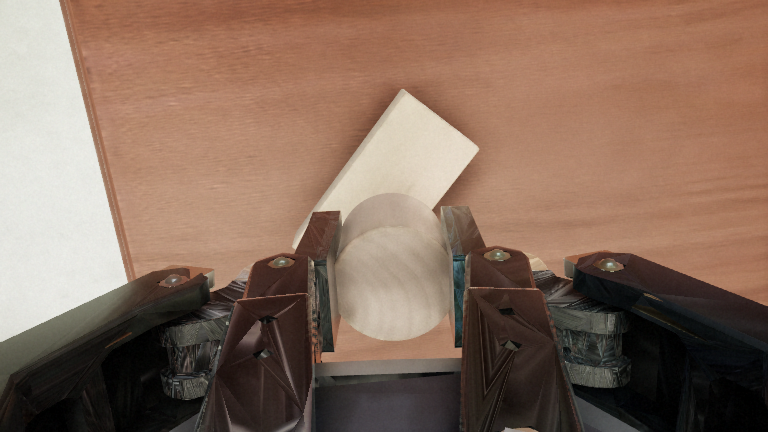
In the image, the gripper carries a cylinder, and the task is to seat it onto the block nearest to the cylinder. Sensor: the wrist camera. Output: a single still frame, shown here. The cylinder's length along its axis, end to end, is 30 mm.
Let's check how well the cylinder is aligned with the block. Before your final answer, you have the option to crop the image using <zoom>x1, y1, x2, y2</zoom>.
<zoom>190, 0, 610, 420</zoom>
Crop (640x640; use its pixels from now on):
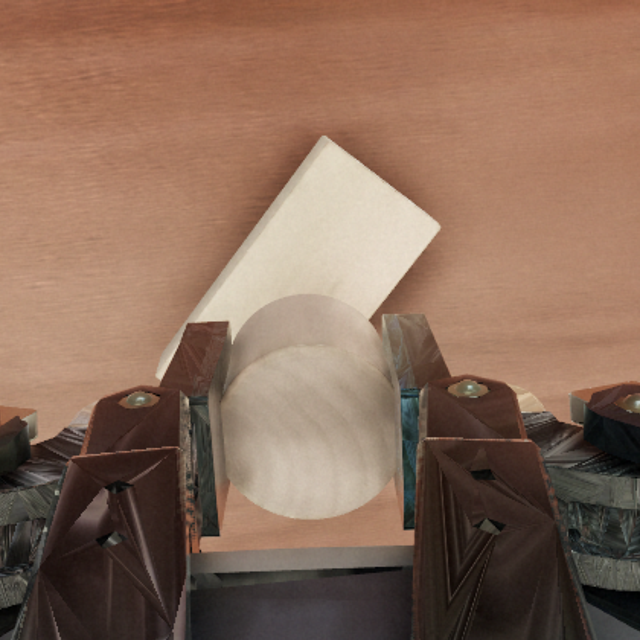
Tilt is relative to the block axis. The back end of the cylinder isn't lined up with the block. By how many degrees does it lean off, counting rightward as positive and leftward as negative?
-4°
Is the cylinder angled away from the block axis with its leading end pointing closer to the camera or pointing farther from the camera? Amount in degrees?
farther, 1°
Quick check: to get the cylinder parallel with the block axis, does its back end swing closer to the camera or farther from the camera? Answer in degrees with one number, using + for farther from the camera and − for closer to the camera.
1
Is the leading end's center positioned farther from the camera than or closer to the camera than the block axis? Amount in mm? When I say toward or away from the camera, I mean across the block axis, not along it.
farther, 6.0 mm
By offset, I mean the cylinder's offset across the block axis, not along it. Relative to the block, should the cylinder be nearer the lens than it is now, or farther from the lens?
Nearer
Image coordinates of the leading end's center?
(307, 369)
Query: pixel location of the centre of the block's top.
(296, 303)
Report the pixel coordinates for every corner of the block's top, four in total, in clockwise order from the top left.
(329, 139), (444, 227), (266, 451), (153, 377)
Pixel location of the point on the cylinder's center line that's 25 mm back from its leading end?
(308, 423)
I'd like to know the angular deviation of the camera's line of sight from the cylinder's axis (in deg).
20°
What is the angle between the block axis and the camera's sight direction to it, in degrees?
16°
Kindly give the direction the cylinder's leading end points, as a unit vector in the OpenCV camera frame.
[0.01, -0.29, 0.96]
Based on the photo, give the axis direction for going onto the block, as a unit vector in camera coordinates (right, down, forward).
[-0.07, -0.30, 0.95]
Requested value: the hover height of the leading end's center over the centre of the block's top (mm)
22.1 mm
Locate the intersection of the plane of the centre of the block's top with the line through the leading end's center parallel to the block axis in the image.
(298, 332)
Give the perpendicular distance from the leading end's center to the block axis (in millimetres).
6.1 mm
